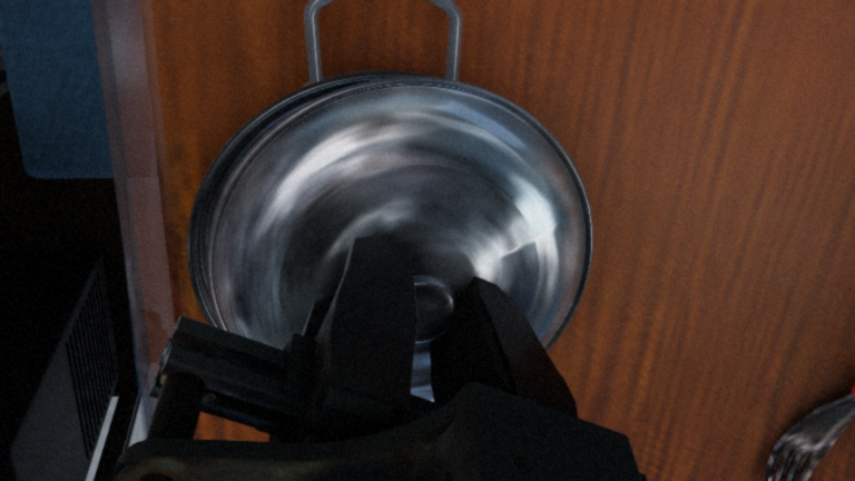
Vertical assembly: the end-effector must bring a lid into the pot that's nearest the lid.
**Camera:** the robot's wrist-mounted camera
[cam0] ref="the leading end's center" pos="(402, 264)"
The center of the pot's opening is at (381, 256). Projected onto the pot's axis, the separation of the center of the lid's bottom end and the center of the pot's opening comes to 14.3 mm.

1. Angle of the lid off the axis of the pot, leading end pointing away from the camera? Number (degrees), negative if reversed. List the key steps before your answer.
If it were straight, the lid would be seen about 30° from end-on
It's seen about 29° from end-on
Its tail end leans 30 - 29 = 1° nearer to the camera, so its leading end points further from the camera
Answer: 1
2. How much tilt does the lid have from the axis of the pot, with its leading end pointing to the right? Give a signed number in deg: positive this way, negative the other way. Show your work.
Leading end at (402, 264)
20 mm back along its center line: (415, 306)
If it were straight, that would be at (414, 307)
The difference has a component of 0.8 px to the right
At about 4.42 px/mm, that's 0.8 / 4.42 = 0.2 mm
Its tail end leans asin(0.2 / 20) = 1° that way, so its leading end points to the left
Answer: -1
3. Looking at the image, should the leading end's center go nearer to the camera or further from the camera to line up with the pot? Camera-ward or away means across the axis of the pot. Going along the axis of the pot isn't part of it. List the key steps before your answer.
Leading end at (402, 264), pot at (381, 256)
Gap along the axis ≈ 14.3 mm
Pushed straight in, it lands at (395, 238)
Its miss has a component of 14.1 px nearer to the camera
Scale that way ≈ 3.29 px/mm
Offset = 14.1 / 3.29 = 4.3 mm
Answer: further
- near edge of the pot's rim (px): (335, 84)
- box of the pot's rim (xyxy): [197, 78, 554, 398]
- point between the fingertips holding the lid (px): (416, 293)
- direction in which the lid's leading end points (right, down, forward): [-0.17, -0.44, 0.88]
